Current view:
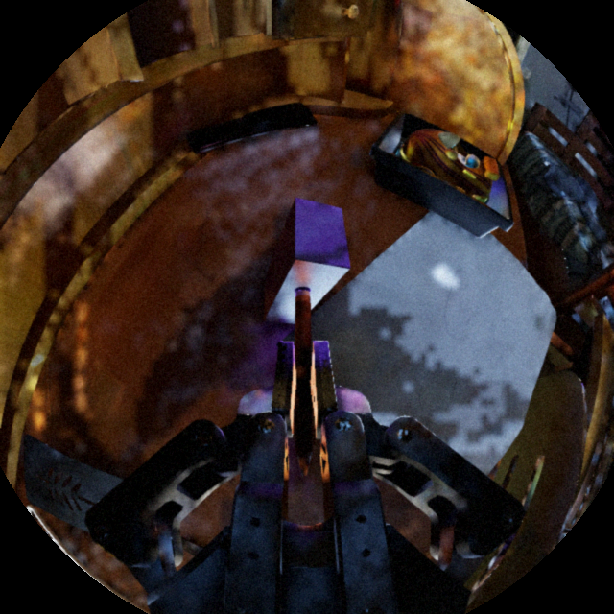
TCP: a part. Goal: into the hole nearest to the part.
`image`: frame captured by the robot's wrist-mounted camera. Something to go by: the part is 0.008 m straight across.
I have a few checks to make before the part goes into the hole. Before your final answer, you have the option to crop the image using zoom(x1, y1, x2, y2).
zoom(260, 250, 360, 350)
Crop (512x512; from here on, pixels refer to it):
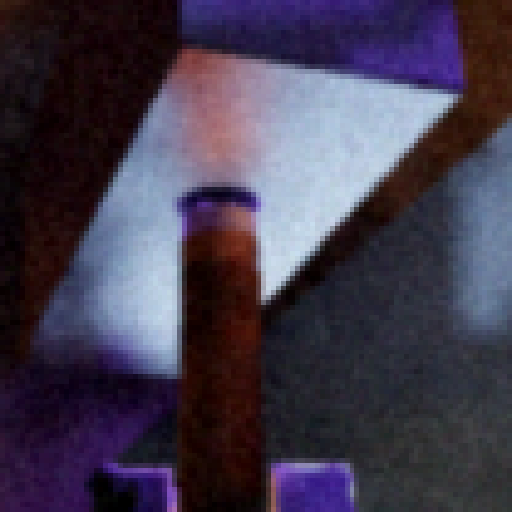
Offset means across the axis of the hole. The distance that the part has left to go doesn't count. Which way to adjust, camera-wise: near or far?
Far.
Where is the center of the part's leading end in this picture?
[219, 216]
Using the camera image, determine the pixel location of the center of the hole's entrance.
[217, 205]
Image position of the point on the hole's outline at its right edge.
[261, 204]
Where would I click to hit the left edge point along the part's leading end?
[181, 216]
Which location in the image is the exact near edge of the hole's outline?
[217, 185]
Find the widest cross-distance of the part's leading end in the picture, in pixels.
75
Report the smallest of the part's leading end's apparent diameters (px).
28
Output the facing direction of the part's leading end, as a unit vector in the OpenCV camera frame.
[-0.01, -0.95, 0.32]
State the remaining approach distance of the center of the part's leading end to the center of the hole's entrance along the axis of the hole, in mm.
2 mm
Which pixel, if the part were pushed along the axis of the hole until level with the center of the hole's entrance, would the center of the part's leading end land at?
[219, 196]
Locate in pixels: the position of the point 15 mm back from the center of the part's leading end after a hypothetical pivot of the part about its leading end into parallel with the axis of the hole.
[222, 357]
